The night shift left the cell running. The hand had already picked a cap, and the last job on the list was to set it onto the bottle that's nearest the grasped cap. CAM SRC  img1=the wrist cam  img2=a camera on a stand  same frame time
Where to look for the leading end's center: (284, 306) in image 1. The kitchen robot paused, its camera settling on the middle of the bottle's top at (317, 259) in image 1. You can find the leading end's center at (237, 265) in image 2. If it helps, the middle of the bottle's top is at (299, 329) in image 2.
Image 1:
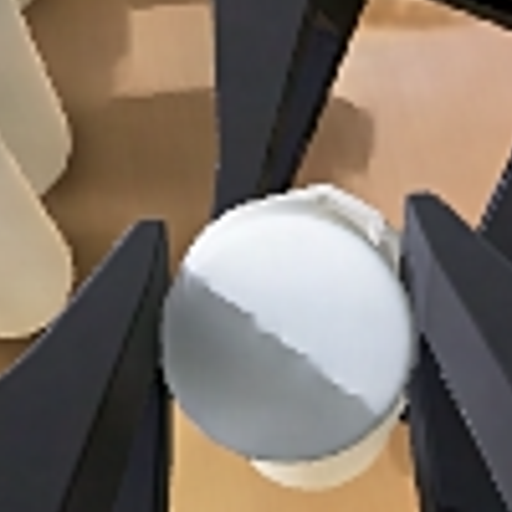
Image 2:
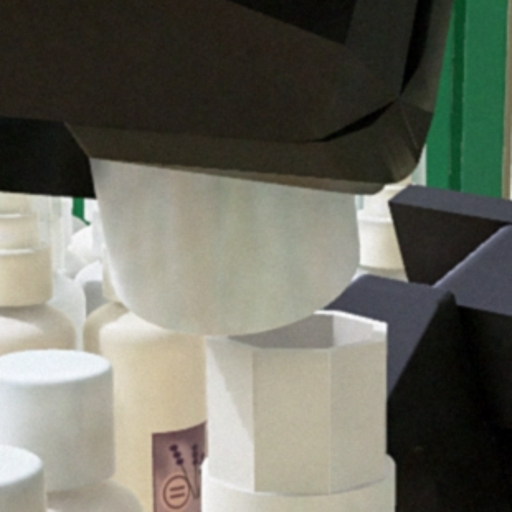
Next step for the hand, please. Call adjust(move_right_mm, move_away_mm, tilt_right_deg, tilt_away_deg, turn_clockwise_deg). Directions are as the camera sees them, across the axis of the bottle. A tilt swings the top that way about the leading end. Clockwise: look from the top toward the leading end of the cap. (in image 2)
adjust(6.4, 6.4, 6, 22, 0)
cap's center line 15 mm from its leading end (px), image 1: (286, 329)
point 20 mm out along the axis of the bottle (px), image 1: (320, 206)
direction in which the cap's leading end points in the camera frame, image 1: [-0.03, 0.07, 1.00]
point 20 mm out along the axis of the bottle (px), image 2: (299, 141)
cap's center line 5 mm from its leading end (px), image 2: (231, 223)
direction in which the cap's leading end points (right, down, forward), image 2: [0.04, 0.78, 0.62]
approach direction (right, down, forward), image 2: [-0.03, 0.96, 0.27]
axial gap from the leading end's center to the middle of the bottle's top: 8.2 mm
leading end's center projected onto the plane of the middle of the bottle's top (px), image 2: (237, 344)
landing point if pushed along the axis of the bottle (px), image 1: (285, 323)
